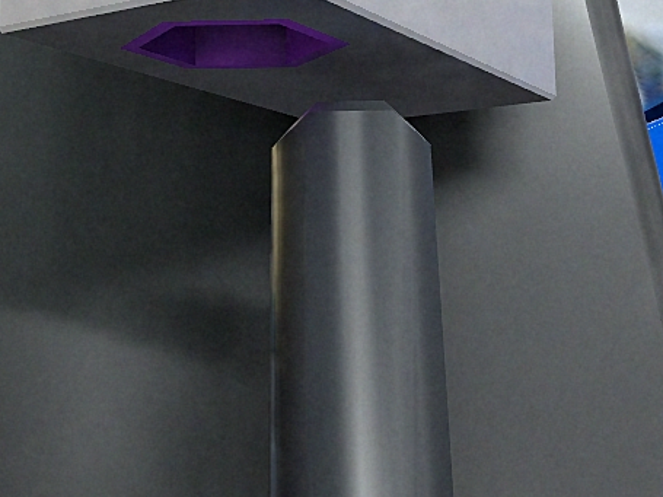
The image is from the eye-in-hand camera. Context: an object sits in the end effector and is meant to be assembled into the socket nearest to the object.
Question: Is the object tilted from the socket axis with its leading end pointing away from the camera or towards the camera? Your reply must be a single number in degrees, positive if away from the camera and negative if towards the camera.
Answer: 21
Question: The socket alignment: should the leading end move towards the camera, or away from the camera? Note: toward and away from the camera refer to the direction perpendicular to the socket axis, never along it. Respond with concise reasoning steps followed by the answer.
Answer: Leading end at [350, 130], socket at [234, 46]
Gap along the axis ≈ 7.8 mm
Pushed straight in, it lands at [349, 60]
Its miss has a component of 14.9 px away from the camera
Scale that way ≈ 2.19 px/mm
Offset = 14.9 / 2.19 = 6.8 mm
Answer: towards
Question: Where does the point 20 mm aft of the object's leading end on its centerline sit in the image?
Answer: [355, 303]
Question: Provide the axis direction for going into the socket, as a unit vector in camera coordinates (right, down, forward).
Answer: [0.00, -0.98, 0.19]
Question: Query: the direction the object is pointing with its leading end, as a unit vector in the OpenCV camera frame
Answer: [0.01, -0.85, 0.53]
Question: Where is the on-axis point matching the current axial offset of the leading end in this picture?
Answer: [233, 120]
